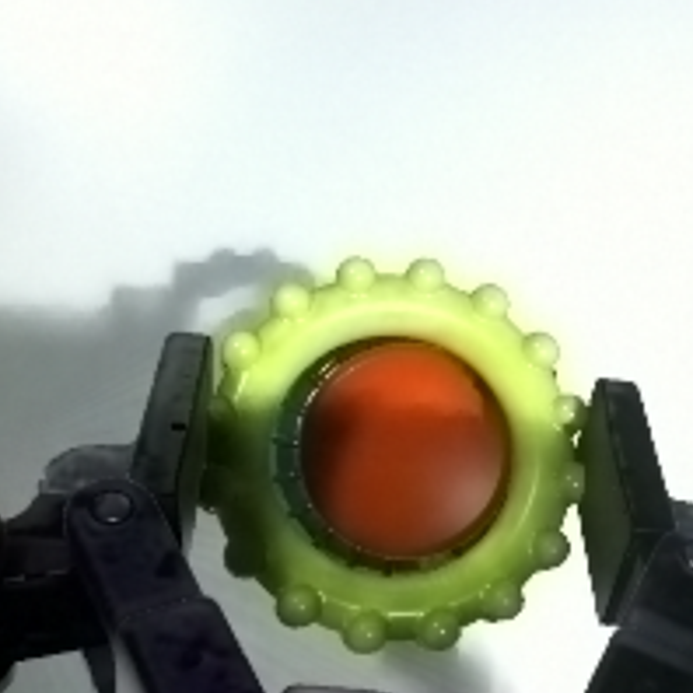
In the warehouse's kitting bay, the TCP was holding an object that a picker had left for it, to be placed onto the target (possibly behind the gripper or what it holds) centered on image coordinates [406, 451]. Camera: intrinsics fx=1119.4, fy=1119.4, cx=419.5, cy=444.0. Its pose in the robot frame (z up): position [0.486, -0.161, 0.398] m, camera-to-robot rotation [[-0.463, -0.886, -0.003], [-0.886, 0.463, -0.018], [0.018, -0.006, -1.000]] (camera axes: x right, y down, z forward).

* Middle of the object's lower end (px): (389, 460)
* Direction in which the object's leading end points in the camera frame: [-0.13, 0.15, 0.98]
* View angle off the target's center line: 0°
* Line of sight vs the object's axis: 10°

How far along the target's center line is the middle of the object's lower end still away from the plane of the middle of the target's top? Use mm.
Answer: Can't tell exactly when looking along the axis: probably 0 to 16 mm. A side view would settle it.
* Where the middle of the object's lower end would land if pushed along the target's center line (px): (389, 460)

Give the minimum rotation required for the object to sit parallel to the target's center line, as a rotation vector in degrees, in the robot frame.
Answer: [-10, -4, 0]

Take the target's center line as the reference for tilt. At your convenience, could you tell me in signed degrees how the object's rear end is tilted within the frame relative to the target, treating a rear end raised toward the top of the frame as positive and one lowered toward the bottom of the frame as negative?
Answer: +8°

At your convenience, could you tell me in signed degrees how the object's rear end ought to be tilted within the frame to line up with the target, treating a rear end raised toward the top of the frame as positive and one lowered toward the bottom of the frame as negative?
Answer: -8°

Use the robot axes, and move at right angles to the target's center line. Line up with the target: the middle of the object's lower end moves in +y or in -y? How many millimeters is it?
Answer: -y, 4 mm

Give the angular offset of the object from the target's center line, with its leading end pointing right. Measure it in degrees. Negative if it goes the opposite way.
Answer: -7

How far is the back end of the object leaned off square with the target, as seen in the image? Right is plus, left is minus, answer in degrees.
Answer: 7°

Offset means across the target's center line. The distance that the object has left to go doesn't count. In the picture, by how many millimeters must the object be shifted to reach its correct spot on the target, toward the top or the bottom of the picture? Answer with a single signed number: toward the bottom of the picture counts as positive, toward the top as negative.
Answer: -2 mm

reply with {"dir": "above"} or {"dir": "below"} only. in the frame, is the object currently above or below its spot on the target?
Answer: {"dir": "below"}

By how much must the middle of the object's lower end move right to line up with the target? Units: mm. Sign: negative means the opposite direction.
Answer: +3

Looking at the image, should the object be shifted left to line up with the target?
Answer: No

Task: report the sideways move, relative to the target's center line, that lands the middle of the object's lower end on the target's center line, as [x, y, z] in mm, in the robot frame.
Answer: [0.0, -3.5, 0.0]

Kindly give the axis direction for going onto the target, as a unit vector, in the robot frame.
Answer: [0.00, 0.00, -1.00]
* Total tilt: 11°
